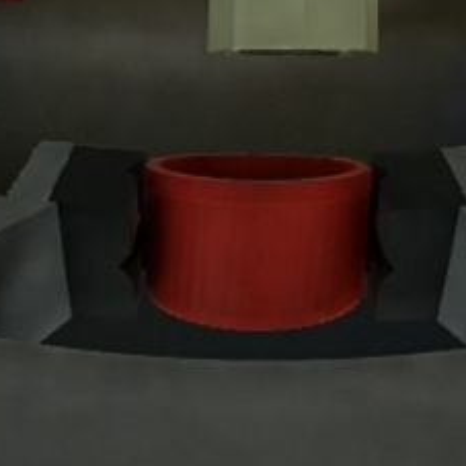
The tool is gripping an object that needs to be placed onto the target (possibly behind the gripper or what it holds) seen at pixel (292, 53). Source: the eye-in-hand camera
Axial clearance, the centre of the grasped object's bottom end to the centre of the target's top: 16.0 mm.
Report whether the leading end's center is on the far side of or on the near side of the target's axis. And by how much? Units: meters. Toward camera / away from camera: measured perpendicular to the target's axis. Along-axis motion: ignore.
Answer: Hard to tell from this view: somewhere between 0.0240 m to the near side and 0.0010 m to the near side. A closer look or another angle would help.
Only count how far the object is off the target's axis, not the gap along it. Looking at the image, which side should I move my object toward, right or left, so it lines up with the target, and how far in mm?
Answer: Right, 4.6 mm
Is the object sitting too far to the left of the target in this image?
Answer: Yes
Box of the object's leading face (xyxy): [141, 153, 373, 182]
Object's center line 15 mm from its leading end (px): x=255, y=270
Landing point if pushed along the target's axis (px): x=260, y=49
